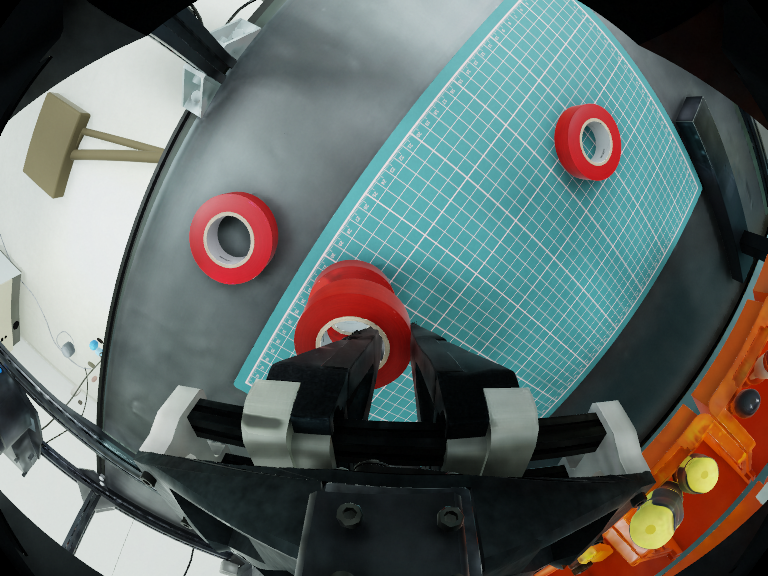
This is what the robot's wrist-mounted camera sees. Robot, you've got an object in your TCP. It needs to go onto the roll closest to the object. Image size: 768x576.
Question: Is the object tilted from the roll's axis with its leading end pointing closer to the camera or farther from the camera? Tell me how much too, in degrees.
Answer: closer, 4 deg

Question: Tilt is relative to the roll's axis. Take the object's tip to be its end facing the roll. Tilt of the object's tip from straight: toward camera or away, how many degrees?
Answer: Toward, 4°
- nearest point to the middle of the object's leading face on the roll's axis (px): (353, 339)
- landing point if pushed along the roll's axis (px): (354, 301)

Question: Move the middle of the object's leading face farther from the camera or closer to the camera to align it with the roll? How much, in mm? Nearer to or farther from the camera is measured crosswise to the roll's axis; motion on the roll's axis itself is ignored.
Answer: farther, 6.5 mm

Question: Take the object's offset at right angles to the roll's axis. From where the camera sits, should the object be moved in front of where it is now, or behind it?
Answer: behind

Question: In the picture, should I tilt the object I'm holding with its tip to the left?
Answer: Yes

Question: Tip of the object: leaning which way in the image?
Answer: Right
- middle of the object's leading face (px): (355, 328)
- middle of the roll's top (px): (352, 311)
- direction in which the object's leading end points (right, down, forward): [0.00, -0.42, 0.91]
